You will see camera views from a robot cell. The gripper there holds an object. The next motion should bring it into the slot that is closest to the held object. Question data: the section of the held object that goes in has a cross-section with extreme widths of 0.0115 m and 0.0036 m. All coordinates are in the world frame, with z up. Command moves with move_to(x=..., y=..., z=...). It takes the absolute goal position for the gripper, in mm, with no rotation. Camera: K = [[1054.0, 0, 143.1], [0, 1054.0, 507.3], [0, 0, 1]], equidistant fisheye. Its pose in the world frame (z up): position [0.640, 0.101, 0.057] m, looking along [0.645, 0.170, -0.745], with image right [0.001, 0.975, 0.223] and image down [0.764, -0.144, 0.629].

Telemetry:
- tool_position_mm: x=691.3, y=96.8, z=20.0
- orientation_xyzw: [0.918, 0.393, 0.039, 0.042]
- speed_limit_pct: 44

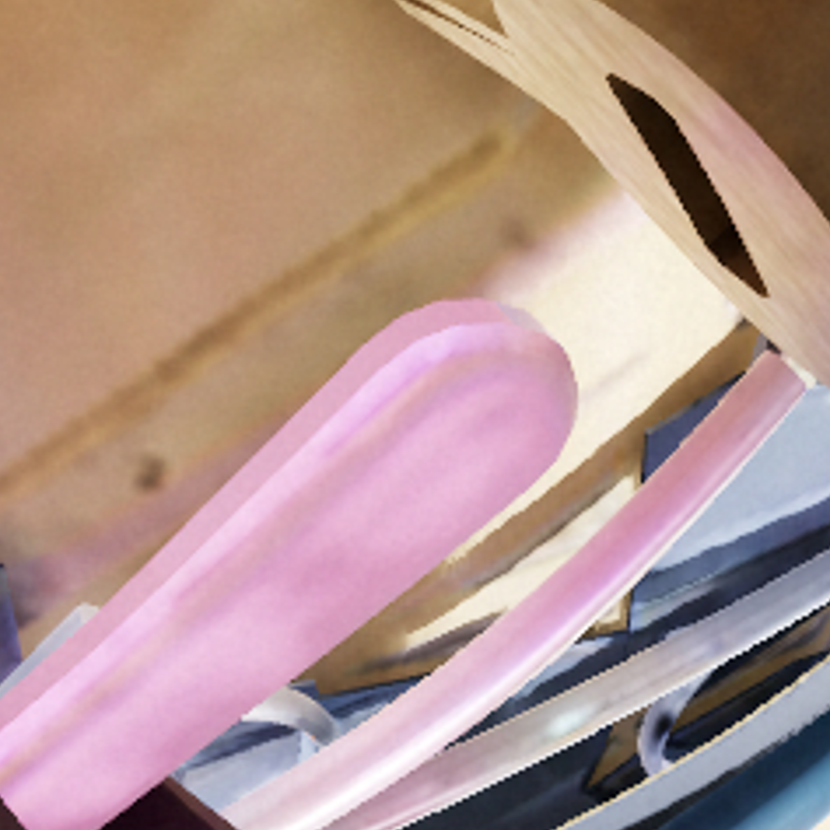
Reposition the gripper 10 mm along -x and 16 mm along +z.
move_to(x=681.3, y=96.8, z=36.0)
